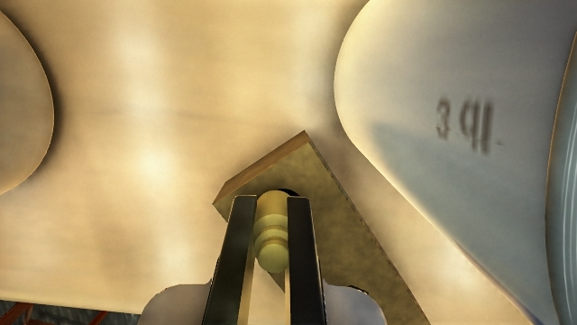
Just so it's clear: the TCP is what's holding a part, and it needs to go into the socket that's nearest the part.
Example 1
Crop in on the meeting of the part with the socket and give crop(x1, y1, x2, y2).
crop(210, 120, 350, 260)
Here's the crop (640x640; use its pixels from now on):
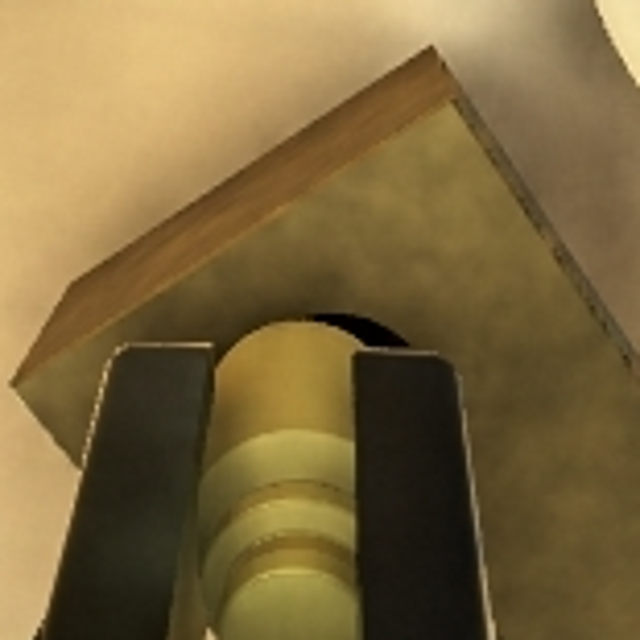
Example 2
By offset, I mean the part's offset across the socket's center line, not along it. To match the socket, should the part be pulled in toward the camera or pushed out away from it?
Pushed out
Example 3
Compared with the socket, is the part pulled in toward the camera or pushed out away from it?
Pulled in
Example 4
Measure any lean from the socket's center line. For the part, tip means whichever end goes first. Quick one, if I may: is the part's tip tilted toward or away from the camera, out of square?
Toward
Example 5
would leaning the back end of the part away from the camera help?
no
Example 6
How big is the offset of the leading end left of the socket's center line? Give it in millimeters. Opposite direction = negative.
2.5
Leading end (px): (300, 400)
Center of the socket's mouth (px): (335, 411)
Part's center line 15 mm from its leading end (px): (294, 520)
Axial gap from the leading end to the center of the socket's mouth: 3.1 mm
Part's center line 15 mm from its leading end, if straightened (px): (292, 509)
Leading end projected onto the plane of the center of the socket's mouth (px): (302, 382)
